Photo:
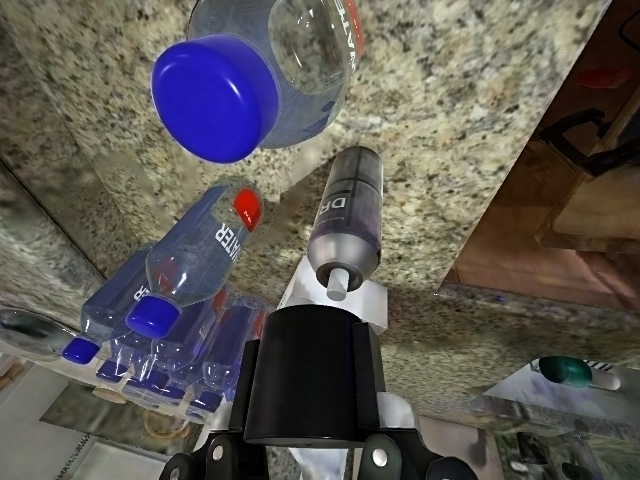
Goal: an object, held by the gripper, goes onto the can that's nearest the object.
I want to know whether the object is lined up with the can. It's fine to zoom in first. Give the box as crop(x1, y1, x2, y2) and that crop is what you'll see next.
crop(210, 240, 420, 450)
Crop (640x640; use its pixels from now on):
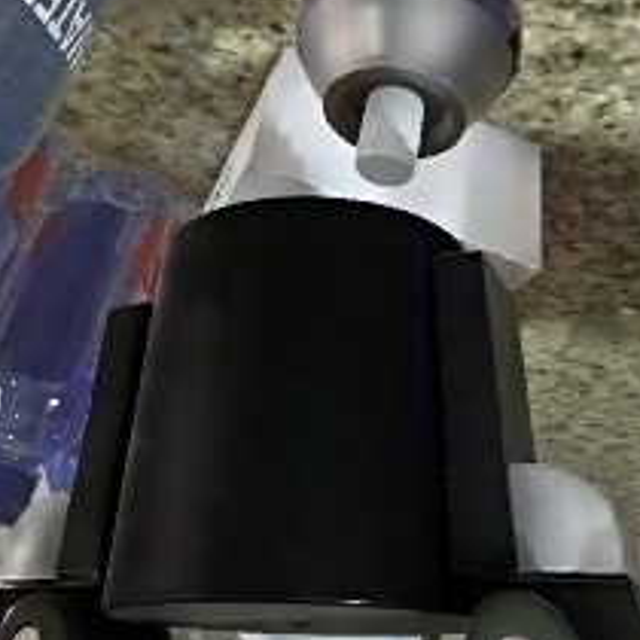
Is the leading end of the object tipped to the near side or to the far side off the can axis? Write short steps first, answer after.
If it were straight, the object would be seen about 63° from end-on
It's seen about 67° from end-on
Its tail end leans 67 - 63 = 4° to the far side, so its leading end points to the near side
Answer: near side
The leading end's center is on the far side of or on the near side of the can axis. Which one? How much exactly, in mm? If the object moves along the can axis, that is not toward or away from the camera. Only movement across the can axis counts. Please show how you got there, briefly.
Leading end at (316, 267), can at (383, 172)
Gap along the axis ≈ 24.1 mm
Pushed straight on, it lands at (341, 152)
Its miss has a component of 11.4 px to the near side
Scale that way ≈ 2.99 px/mm
Offset = 11.4 / 2.99 = 3.8 mm
Answer: near side, 3.8 mm
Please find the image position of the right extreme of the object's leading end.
(466, 275)
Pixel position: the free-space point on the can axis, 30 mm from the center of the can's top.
(358, 322)
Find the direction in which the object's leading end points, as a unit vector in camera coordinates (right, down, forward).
[0.02, -0.75, 0.67]
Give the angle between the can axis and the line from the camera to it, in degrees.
56 degrees
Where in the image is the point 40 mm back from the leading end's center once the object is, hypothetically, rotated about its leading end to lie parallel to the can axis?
(255, 543)
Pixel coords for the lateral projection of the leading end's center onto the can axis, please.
(363, 289)
